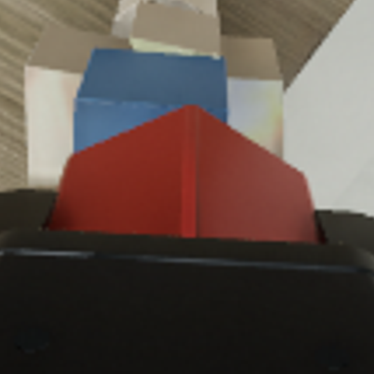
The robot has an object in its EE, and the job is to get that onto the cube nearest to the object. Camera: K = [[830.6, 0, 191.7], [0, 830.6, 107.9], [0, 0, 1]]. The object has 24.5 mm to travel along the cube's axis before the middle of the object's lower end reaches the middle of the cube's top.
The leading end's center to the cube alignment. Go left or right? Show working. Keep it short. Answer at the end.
Leading end at [181, 224], cube at [147, 174]
Gap along the axis ≈ 24.5 mm
Pushed straight on, it lands at [184, 158]
Its miss has a component of 35.8 px right
Scale that way ≈ 5.07 px/mm
Offset = 35.8 / 5.07 = 7.1 mm
Answer: Left
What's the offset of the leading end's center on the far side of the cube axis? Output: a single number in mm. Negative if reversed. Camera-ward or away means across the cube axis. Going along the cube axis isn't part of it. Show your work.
Leading end at [181, 224], cube at [147, 174]
Gap along the axis ≈ 24.5 mm
Pushed straight on, it lands at [184, 158]
Its miss has a component of 19.5 px toward the camera
Scale that way ≈ 4.5 px/mm
Offset = 19.5 / 4.5 = 4.3 mm
Answer: -4.3
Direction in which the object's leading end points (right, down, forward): [0.01, -0.39, 0.92]
